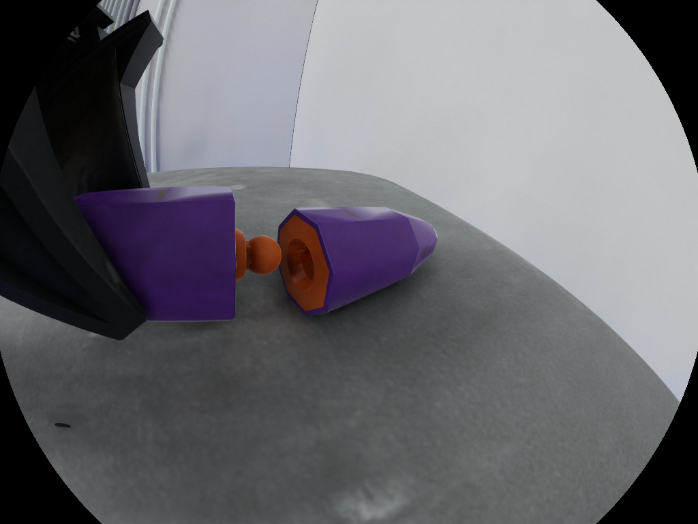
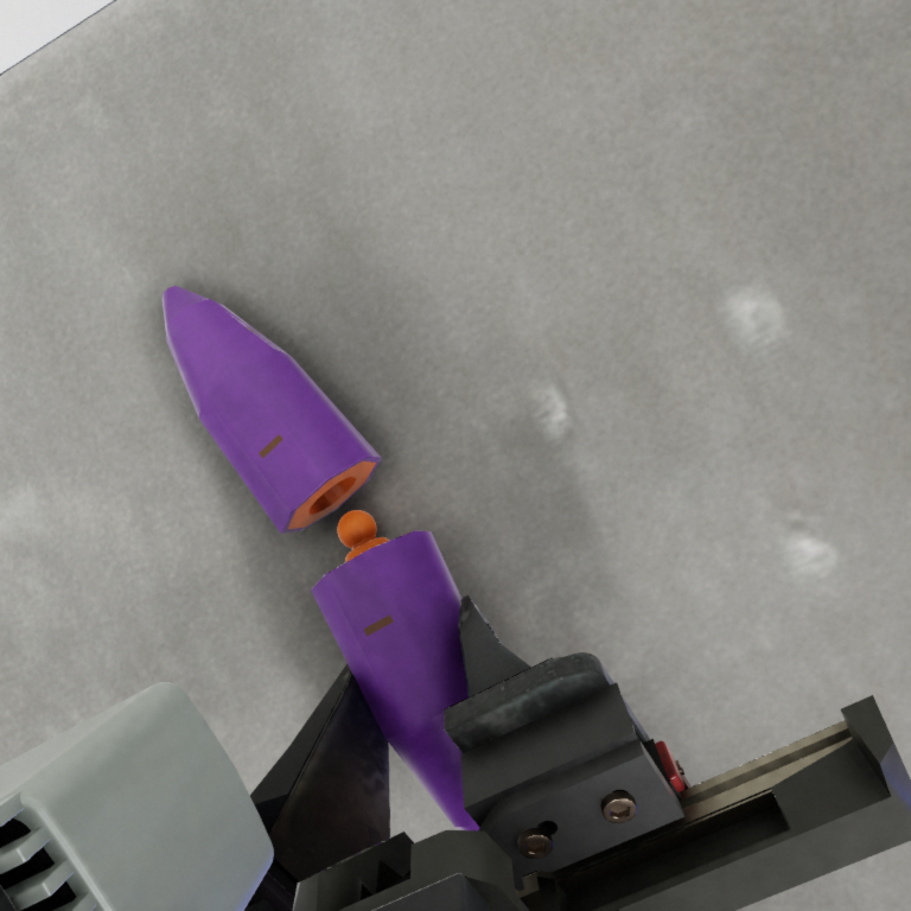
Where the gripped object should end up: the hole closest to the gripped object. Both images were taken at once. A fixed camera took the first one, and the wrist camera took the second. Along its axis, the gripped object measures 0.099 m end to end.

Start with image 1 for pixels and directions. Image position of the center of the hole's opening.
(299, 264)
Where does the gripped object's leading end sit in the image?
(280, 254)
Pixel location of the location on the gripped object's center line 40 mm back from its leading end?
(140, 256)
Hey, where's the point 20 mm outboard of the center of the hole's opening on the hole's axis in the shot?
(241, 278)
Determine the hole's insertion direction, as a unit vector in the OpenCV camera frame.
[0.75, -0.20, 0.63]
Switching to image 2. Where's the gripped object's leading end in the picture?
(348, 512)
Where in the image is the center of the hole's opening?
(332, 495)
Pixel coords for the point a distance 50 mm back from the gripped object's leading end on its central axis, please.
(428, 676)
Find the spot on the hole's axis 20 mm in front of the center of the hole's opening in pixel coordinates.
(374, 547)
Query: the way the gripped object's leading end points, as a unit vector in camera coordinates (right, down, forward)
[-0.46, -0.86, 0.22]
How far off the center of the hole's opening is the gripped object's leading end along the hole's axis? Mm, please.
9 mm
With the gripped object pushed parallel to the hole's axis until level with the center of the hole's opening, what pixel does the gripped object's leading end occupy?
(330, 489)
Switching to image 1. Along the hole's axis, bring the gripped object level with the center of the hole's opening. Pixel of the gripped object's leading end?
(305, 249)
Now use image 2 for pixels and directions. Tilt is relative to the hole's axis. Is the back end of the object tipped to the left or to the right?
left
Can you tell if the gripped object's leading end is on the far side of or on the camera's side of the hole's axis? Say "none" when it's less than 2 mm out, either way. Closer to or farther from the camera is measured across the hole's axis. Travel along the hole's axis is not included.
camera's side
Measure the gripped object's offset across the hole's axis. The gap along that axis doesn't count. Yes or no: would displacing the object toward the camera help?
No
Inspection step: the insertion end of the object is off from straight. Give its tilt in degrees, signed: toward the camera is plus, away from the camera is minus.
-2°
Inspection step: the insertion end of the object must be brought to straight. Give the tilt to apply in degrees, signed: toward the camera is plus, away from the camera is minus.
2°
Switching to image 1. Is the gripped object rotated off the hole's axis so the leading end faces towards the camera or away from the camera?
towards
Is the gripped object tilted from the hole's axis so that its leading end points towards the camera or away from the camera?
towards
